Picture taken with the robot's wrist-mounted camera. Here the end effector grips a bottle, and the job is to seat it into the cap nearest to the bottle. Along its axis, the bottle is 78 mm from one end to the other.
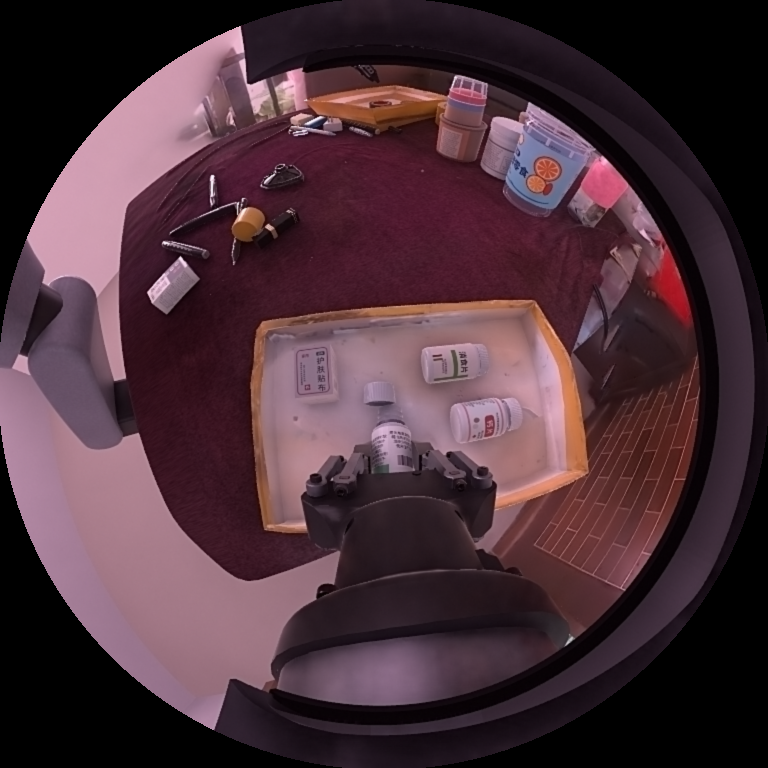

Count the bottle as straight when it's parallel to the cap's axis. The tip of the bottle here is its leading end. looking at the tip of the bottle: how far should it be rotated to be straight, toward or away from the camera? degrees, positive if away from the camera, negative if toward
-24°
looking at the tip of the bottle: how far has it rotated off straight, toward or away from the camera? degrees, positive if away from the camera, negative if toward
+24°
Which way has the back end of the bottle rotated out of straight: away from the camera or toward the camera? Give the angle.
Toward the camera, 24°
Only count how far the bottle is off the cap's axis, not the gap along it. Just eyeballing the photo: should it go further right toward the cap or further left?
It should go further left.
